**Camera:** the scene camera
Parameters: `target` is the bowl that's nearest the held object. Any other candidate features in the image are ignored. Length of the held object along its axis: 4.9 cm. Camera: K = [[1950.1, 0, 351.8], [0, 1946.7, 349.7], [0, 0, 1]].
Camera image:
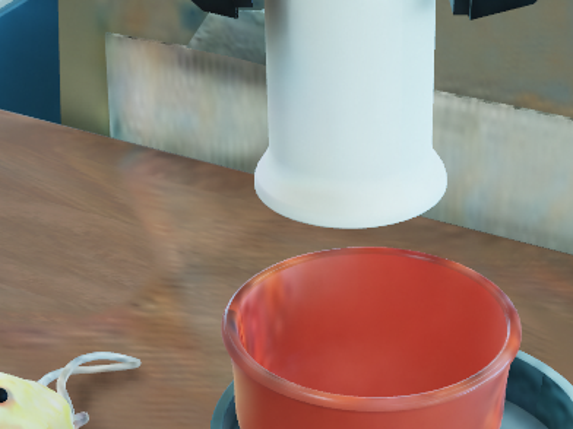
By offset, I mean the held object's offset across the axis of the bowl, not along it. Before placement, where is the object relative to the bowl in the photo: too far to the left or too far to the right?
It's too far to the left.
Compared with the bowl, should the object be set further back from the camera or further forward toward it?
Further forward
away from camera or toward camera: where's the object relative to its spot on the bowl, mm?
away from camera, 4 mm
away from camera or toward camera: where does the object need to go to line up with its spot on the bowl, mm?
toward camera, 4 mm
